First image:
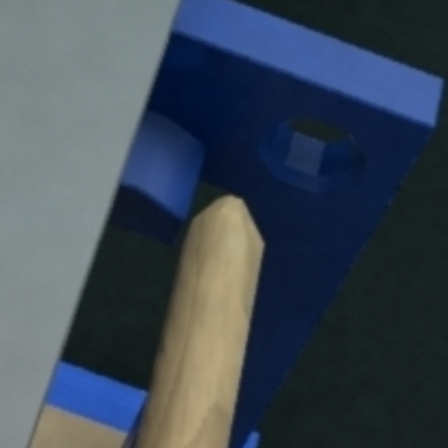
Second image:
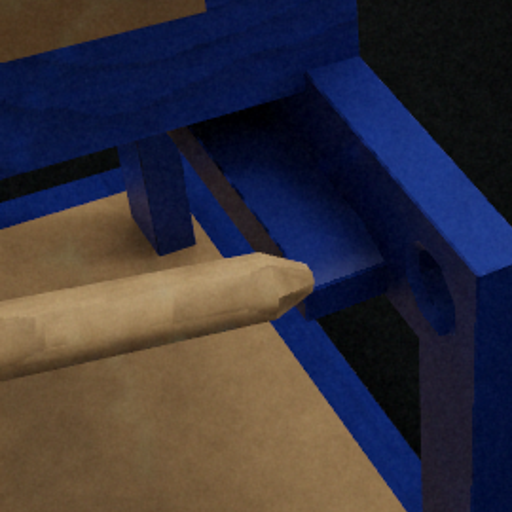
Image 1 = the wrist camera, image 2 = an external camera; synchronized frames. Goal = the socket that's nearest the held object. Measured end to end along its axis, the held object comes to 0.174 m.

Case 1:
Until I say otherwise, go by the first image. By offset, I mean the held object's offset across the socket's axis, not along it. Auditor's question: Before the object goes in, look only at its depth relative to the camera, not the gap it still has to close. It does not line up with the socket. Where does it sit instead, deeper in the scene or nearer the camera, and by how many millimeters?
Nearer the camera, 2 mm
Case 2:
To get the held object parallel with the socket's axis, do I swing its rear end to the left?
Yes
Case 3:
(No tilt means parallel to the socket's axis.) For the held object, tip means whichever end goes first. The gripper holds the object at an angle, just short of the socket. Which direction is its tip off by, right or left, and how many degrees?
Left, 3 degrees
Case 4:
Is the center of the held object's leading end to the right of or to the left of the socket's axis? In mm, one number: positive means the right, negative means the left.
-7
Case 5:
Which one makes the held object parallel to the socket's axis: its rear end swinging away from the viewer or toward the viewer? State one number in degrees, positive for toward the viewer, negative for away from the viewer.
-12
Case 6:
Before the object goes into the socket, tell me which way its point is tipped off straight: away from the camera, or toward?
Away
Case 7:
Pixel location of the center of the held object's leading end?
(230, 207)
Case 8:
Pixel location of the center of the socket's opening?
(312, 154)
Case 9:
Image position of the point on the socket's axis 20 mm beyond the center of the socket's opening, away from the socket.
(277, 294)
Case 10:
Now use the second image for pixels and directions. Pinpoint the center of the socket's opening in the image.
(430, 288)
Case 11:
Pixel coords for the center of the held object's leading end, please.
(308, 278)
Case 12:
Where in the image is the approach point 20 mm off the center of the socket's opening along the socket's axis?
(275, 349)
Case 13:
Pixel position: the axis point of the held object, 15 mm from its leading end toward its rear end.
(186, 303)
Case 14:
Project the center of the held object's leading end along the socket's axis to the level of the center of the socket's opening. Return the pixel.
(399, 244)
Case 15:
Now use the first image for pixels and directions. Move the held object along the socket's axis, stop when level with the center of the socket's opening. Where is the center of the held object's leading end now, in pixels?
(253, 125)
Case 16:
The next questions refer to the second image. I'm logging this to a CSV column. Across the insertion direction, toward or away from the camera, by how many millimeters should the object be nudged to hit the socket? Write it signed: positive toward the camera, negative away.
4
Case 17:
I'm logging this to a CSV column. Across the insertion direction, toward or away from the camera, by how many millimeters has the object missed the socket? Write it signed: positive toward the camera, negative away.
-4
